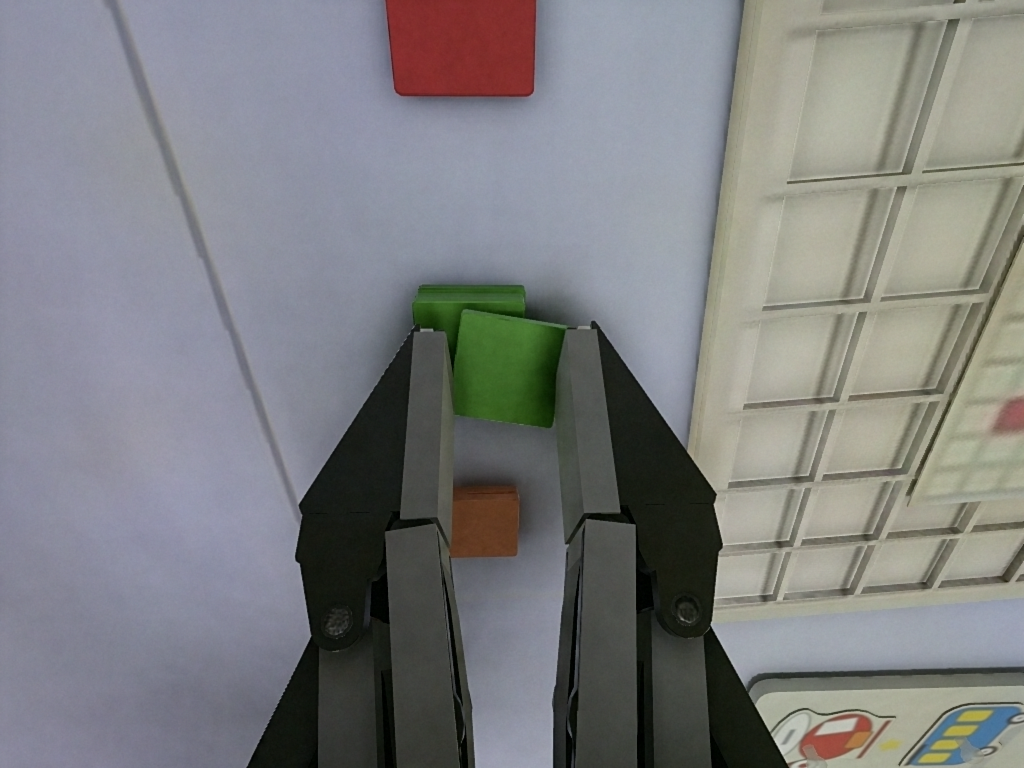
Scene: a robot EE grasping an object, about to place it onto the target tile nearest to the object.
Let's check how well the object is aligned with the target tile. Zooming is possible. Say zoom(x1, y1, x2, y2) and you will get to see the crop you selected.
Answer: zoom(340, 230, 640, 530)
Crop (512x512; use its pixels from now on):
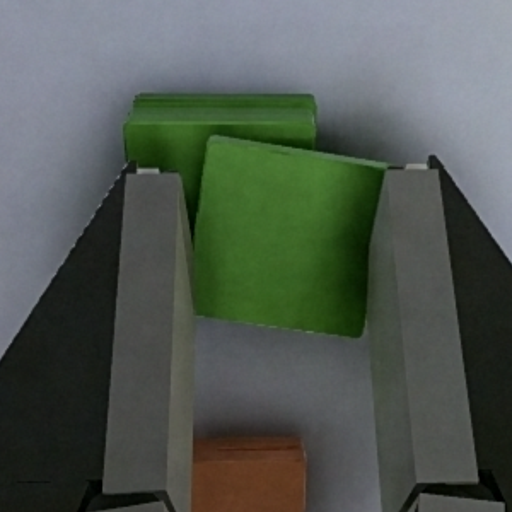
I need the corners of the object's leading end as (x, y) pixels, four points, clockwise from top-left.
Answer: (208, 133), (399, 164), (359, 330), (183, 305)
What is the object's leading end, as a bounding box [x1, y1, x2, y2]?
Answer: [183, 133, 399, 330]
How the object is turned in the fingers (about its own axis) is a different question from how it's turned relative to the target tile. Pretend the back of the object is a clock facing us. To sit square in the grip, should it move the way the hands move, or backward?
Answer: It should move backward, 10°.
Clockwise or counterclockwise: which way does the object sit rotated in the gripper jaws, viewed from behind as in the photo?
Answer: Clockwise
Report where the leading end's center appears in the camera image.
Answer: (288, 237)
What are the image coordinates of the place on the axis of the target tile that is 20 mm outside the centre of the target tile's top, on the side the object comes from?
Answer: (217, 285)
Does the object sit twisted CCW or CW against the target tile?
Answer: It sits twisted 9° CW.
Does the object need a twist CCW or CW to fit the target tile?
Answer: It needs a 9° twist CCW.
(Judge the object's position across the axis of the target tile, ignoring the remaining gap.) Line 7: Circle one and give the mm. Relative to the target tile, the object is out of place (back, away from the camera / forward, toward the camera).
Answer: Back, away from the camera, 2.2 mm
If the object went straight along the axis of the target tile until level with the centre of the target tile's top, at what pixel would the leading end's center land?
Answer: (287, 221)
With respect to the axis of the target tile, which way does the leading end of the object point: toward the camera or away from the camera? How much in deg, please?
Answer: Away, 6 deg
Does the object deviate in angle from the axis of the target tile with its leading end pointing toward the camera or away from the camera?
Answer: Away
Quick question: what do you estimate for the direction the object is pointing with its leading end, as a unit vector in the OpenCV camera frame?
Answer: [-0.04, -0.43, 0.90]
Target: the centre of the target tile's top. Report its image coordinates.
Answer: (221, 207)
